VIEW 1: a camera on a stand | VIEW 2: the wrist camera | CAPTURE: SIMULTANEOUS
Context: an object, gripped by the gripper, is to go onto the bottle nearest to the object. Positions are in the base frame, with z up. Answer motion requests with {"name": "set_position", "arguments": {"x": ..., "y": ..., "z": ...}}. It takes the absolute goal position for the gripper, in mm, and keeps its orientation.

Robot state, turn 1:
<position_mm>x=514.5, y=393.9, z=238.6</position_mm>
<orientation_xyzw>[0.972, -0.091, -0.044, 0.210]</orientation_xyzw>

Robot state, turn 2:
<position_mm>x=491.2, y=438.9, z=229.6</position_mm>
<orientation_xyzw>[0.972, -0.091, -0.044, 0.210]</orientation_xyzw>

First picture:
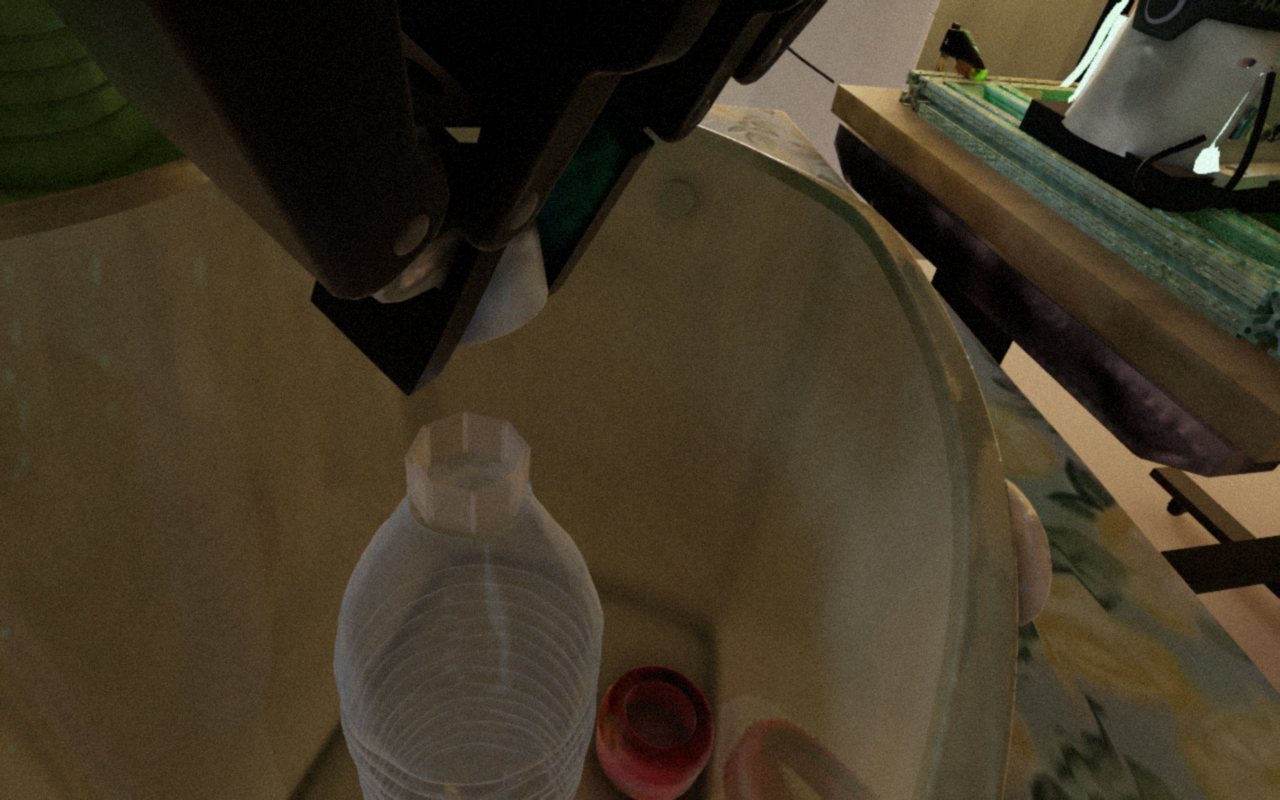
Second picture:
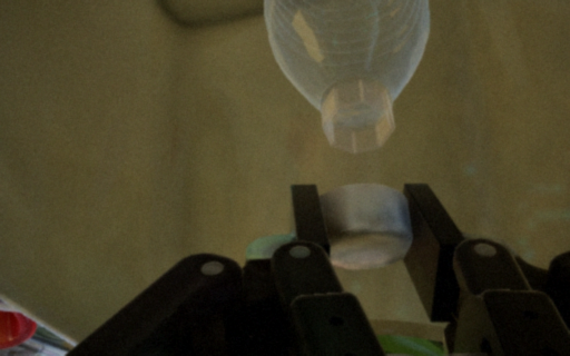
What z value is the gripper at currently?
229.6
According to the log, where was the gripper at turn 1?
x=514.5, y=393.9, z=238.6
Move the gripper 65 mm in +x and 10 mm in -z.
{"name": "set_position", "arguments": {"x": 556.2, "y": 438.9, "z": 219.6}}
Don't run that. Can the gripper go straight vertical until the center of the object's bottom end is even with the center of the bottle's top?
{"name": "set_position", "arguments": {"x": 491.2, "y": 438.9, "z": 199.3}}
